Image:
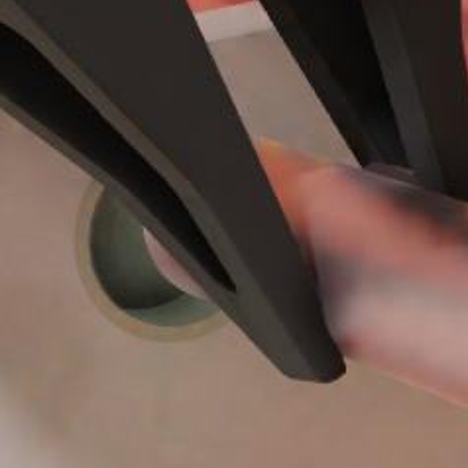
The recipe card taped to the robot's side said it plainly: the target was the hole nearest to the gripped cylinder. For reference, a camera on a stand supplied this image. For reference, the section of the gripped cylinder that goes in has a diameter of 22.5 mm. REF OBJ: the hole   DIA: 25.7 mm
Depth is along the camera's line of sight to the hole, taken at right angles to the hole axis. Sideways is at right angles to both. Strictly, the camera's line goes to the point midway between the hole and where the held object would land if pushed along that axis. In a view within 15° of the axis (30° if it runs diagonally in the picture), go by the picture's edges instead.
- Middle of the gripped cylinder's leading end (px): (221, 214)
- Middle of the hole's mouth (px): (176, 234)
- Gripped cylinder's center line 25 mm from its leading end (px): (300, 243)
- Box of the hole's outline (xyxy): [89, 142, 262, 326]
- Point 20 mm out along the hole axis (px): (231, 258)
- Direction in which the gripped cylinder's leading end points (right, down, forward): [-0.40, -0.14, 0.91]
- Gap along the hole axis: 24.7 mm
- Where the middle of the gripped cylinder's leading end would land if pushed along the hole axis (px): (154, 186)
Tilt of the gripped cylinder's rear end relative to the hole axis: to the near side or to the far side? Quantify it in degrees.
Far side, 1.0°
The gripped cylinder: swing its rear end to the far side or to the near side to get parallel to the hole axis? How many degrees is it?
Near side, 1.0°
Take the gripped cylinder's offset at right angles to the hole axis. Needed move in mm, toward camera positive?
-5.9 mm
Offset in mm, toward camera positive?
5.9 mm
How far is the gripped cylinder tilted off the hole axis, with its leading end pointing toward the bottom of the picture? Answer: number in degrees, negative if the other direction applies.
1.1
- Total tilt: 1.5°
